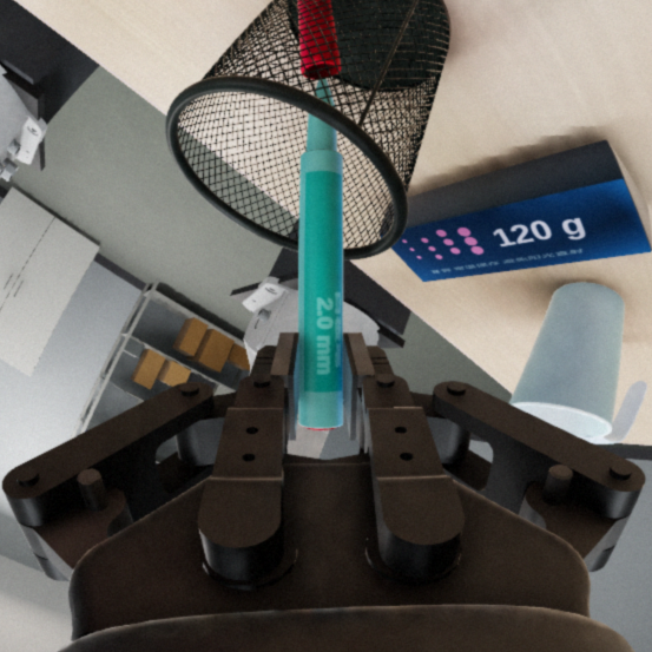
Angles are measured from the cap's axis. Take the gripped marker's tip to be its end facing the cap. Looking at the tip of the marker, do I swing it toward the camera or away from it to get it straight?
Toward

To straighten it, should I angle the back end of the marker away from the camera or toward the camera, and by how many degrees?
Away from the camera, 7 degrees

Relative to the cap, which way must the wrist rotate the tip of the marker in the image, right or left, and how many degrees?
Left, 6 degrees
